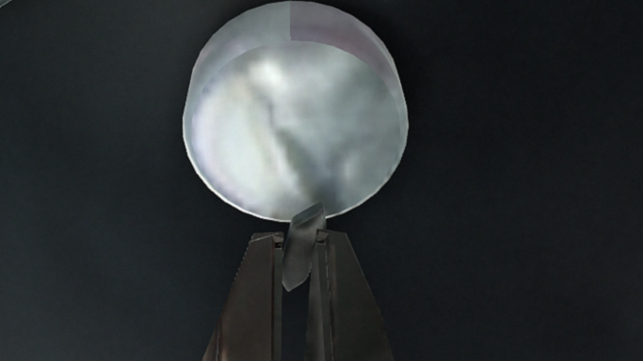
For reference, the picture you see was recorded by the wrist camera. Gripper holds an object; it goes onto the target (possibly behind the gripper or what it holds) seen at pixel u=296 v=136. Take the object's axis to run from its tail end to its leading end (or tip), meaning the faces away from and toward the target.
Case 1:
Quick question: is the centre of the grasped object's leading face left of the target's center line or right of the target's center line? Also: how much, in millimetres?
Right, 0.4 mm
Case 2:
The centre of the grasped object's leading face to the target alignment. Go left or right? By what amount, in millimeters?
Left, 0.4 mm
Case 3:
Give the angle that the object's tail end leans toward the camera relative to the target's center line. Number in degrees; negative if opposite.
-4
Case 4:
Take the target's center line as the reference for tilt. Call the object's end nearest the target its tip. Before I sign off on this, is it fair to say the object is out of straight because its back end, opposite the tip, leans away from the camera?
Yes
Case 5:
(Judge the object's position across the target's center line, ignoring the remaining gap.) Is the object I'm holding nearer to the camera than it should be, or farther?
It's farther than it should be.
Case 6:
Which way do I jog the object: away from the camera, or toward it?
toward
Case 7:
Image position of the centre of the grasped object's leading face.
(301, 243)
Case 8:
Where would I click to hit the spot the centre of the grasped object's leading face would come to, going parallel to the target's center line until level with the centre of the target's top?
(301, 221)
